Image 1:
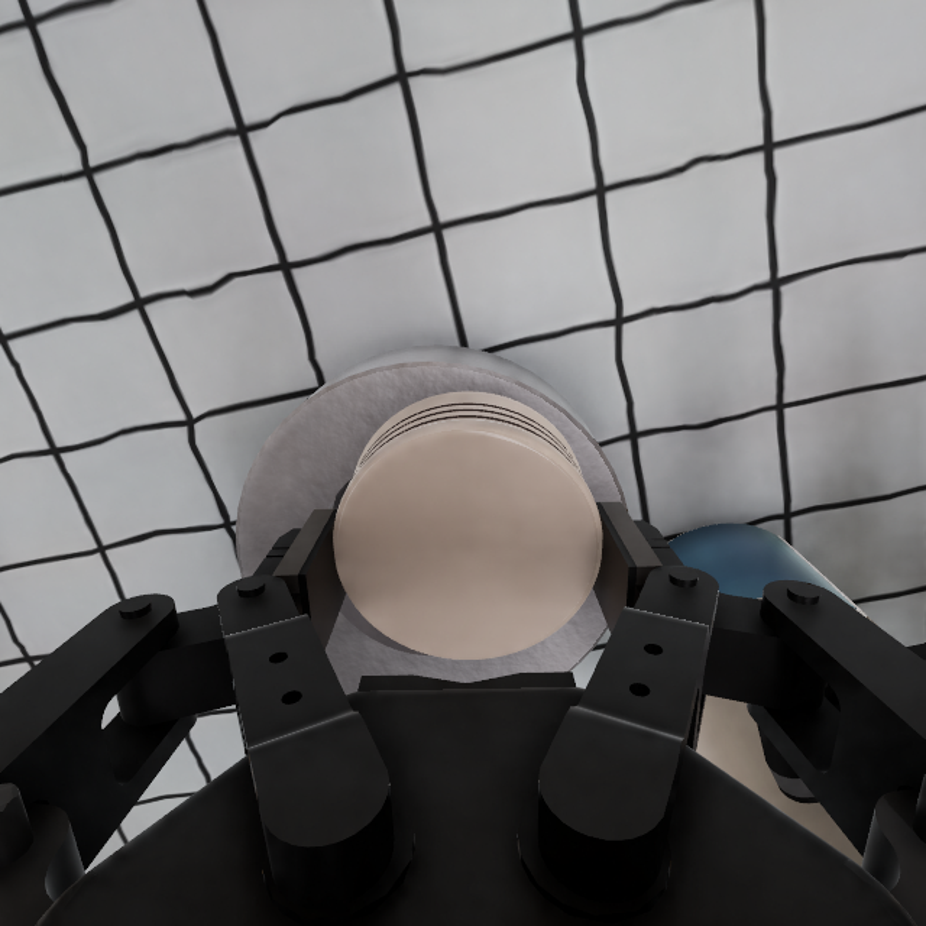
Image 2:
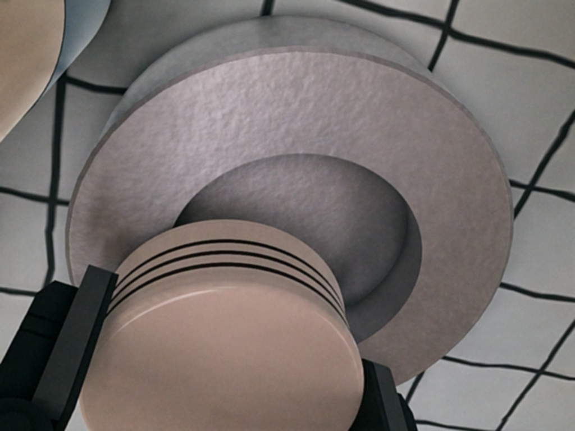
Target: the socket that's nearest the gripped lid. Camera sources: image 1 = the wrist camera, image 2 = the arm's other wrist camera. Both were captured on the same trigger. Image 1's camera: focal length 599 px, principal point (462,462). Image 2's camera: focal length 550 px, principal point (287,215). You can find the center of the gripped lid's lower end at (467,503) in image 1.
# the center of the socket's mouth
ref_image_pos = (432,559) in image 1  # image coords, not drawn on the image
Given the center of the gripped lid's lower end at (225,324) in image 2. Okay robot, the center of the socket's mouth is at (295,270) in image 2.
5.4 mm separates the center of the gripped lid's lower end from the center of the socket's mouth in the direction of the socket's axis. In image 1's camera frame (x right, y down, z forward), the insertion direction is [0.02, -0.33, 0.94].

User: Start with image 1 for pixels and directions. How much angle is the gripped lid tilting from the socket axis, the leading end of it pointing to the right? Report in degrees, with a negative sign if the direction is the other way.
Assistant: -1
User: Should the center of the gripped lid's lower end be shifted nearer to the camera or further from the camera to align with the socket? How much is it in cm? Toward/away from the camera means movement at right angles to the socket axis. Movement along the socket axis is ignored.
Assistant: further, 2.1 cm
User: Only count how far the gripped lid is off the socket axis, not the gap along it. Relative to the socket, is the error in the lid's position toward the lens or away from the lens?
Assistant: Toward the lens
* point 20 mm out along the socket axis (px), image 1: (427,596)
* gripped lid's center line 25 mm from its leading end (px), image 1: (467,550)
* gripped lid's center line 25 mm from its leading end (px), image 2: (224,396)
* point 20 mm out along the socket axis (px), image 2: (302,322)
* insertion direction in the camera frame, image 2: [-0.08, -0.53, 0.85]
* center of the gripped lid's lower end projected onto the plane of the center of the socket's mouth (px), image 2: (225,310)
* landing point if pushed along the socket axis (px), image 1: (468,495)
